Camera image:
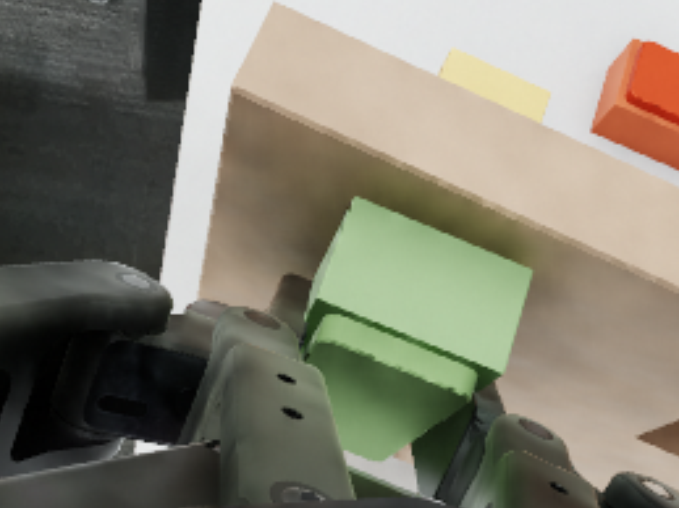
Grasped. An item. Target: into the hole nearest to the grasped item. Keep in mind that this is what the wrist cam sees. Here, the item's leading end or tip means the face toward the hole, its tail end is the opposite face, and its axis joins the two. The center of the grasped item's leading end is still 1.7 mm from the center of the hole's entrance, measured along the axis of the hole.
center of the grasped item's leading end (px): (392, 301)
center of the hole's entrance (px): (390, 305)
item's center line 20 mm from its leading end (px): (360, 393)
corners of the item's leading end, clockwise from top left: (355, 195), (534, 270), (418, 375), (290, 323)
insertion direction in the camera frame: [0.35, -0.87, 0.35]
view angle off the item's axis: 65 deg
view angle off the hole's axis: 66 deg
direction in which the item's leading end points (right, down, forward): [0.32, -0.88, 0.35]
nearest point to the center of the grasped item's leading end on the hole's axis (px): (387, 313)
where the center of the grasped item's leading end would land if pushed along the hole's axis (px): (395, 293)
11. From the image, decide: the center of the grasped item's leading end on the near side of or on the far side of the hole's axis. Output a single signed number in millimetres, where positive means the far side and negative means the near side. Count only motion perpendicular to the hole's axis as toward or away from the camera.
-6.3
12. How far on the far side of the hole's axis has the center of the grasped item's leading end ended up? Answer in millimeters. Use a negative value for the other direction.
-6.3
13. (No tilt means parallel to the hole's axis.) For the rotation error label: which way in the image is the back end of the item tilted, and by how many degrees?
Right, 2°
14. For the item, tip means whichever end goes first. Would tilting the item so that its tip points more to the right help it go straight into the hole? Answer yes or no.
yes
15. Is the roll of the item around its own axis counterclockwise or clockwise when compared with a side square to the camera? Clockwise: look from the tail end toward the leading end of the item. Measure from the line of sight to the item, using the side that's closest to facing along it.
clockwise
